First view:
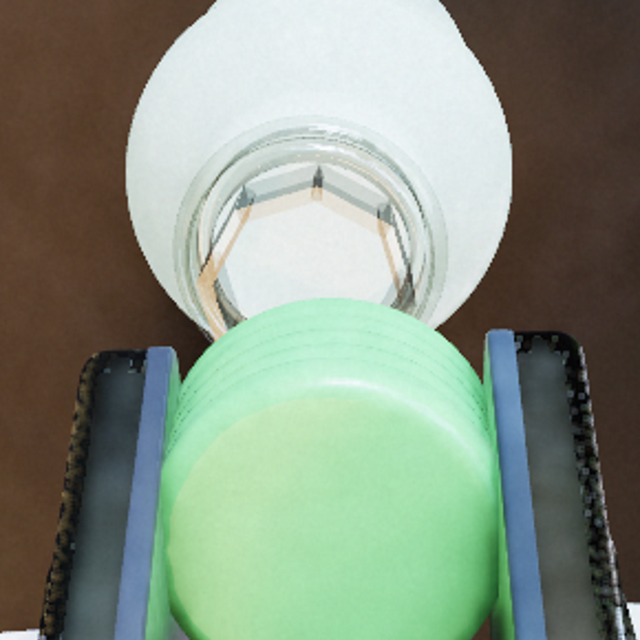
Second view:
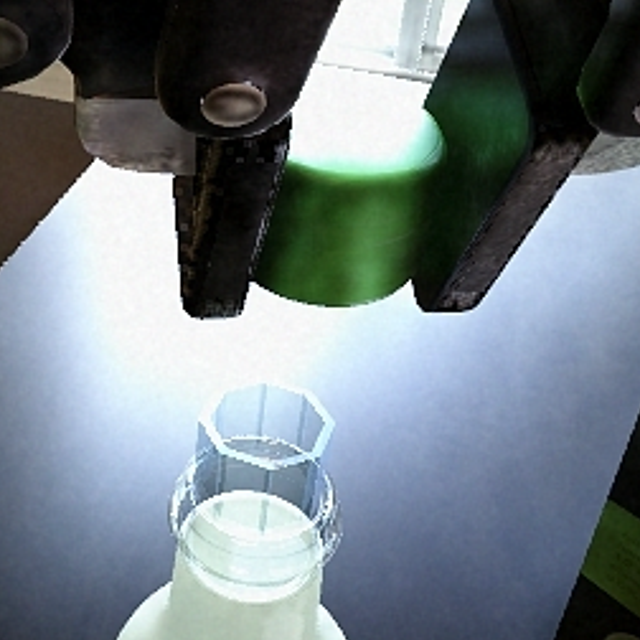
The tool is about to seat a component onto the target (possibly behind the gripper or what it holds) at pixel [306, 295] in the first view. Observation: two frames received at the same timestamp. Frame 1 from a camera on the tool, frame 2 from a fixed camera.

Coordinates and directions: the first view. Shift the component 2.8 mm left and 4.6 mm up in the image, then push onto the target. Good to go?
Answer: Not yet. Swing the component's rear end 5.6 deg up in the image, pivoting on its leading end. Then make that move, and push it straight on.
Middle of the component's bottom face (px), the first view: [332, 449]
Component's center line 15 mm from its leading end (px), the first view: [330, 531]
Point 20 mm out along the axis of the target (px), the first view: [300, 347]
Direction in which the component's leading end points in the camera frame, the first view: [-0.01, -0.33, 0.94]
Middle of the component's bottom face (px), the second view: [320, 244]
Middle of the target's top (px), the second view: [267, 420]
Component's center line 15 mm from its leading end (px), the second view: [338, 143]
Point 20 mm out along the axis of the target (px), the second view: [280, 312]
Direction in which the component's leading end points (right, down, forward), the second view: [-0.09, 0.77, 0.63]
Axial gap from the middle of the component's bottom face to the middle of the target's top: 33.9 mm
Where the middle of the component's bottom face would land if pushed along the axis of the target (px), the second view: [291, 441]
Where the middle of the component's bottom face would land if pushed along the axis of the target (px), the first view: [336, 343]

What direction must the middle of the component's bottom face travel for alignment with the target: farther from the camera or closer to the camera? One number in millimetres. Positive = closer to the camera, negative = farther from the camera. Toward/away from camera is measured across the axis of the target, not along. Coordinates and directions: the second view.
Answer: -3.8

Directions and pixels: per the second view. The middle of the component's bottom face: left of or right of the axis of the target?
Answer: Right
